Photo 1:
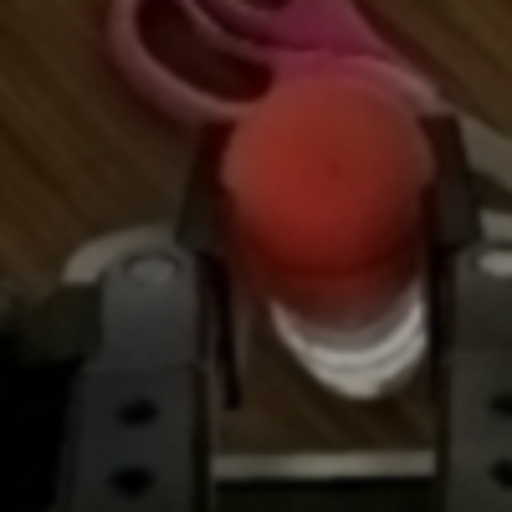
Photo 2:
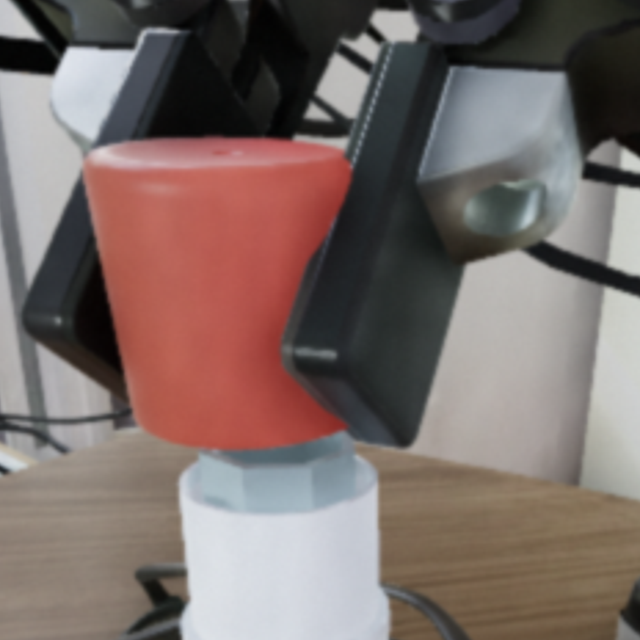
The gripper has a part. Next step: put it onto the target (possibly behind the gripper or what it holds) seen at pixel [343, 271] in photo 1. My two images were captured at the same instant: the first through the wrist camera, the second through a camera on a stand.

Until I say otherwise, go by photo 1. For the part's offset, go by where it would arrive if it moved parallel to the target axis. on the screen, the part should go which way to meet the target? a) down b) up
a

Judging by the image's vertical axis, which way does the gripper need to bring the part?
Down

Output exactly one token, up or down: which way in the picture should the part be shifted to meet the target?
down

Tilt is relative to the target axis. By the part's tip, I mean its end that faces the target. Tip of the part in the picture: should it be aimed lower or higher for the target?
higher

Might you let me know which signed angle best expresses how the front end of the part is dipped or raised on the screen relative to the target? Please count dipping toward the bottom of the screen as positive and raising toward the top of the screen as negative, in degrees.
+6°

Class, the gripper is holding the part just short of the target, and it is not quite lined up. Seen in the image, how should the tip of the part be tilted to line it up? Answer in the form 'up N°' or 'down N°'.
up 6°

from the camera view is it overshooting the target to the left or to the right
to the left

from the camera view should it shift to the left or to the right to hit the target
to the right
